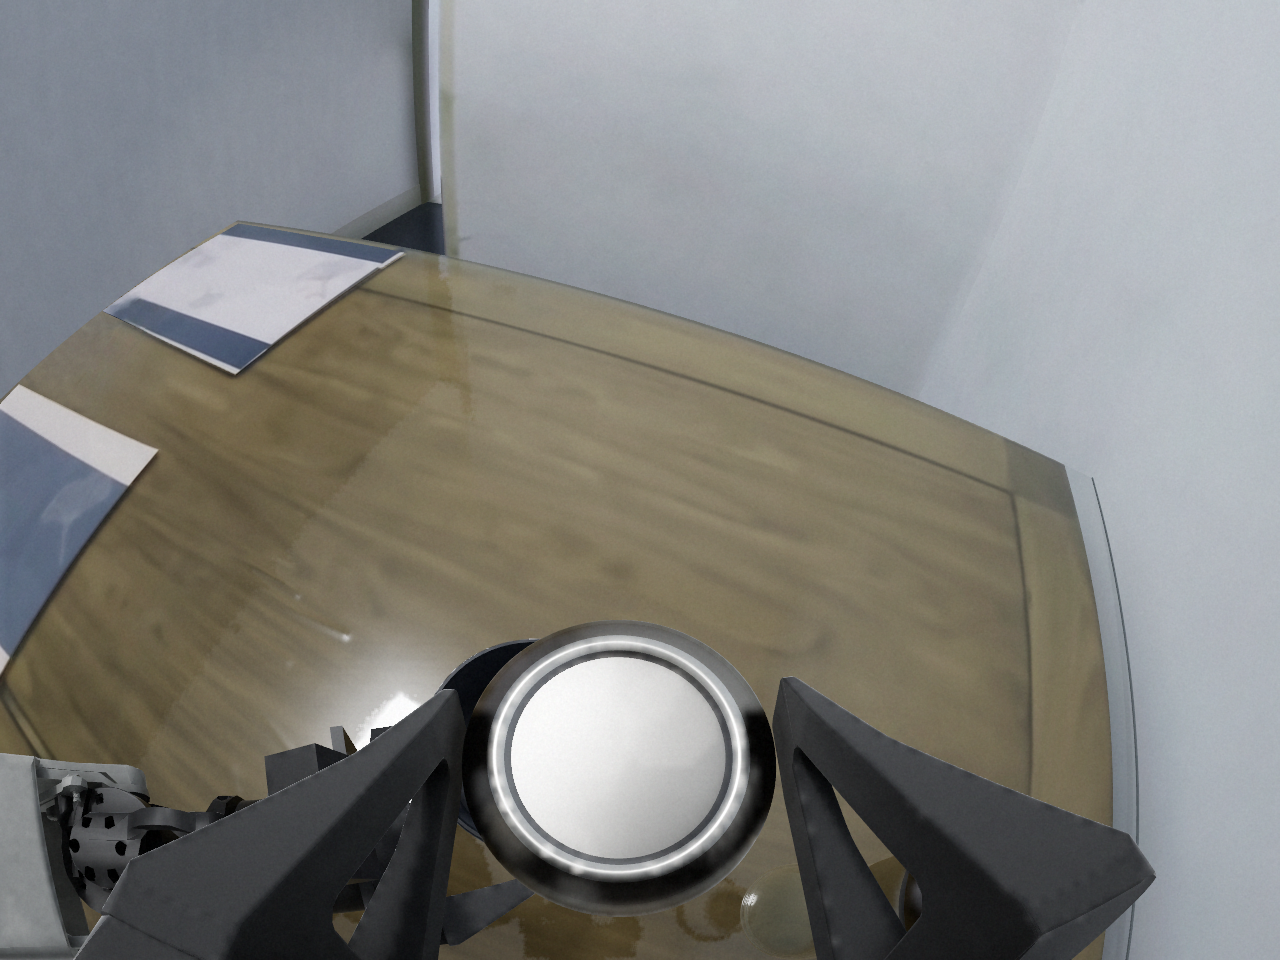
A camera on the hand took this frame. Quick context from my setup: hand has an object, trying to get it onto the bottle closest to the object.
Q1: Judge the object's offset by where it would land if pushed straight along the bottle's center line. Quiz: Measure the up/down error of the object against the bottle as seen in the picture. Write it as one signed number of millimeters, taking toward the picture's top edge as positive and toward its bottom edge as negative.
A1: -11 mm
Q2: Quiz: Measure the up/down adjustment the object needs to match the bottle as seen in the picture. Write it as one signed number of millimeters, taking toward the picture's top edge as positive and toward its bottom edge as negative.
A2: +11 mm
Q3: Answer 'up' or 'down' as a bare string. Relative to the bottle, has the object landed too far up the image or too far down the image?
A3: down
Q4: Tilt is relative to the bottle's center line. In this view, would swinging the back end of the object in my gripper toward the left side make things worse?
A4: Yes
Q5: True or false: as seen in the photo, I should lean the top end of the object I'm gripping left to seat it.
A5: False
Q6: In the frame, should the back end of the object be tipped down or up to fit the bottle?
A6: up
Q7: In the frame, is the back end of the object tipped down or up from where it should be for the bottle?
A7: down
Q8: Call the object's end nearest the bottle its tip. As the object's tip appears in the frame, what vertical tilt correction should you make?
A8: Tip tilted down
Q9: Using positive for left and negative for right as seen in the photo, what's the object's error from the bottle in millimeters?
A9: -19 mm
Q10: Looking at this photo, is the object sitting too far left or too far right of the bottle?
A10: It's sitting too far right.
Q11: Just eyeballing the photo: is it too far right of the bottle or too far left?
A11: It's too far right.
